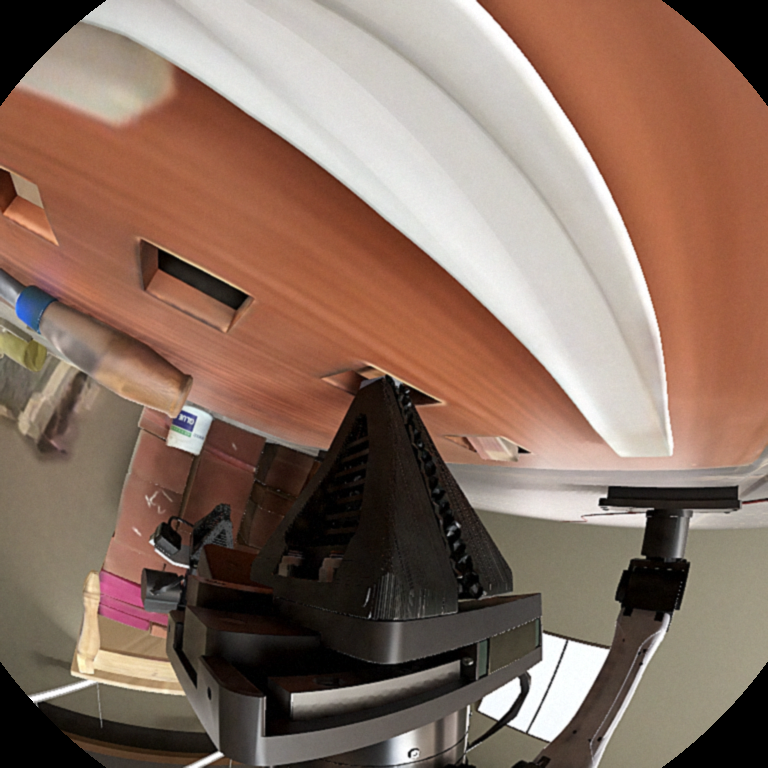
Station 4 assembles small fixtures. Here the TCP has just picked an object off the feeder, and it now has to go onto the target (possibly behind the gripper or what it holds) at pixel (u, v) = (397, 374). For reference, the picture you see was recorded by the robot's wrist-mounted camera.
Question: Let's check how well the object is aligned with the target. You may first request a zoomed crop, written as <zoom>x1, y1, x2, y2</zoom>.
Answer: <zoom>260, 210, 480, 430</zoom>
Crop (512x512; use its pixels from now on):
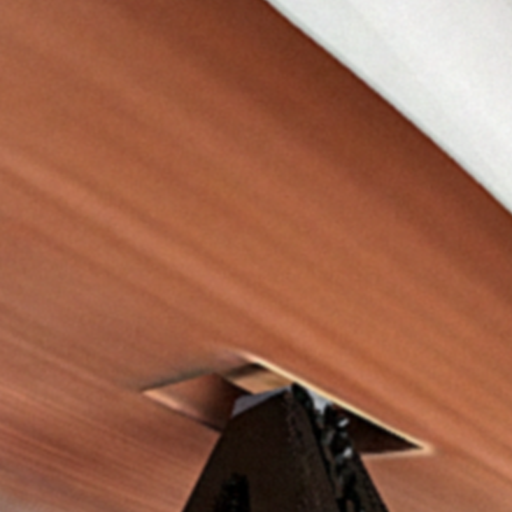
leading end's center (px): (285, 395)
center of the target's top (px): (319, 382)
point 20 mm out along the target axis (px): (288, 499)
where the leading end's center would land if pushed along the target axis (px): (291, 374)
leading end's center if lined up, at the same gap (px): (314, 403)
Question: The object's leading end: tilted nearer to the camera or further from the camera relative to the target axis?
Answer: further
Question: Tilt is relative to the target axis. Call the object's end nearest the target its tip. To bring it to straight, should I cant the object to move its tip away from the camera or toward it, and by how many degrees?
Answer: Tip toward the camera, 3°
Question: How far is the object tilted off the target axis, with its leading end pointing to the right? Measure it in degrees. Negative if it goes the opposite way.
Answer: -1
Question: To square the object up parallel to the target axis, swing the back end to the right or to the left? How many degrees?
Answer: left, 1°
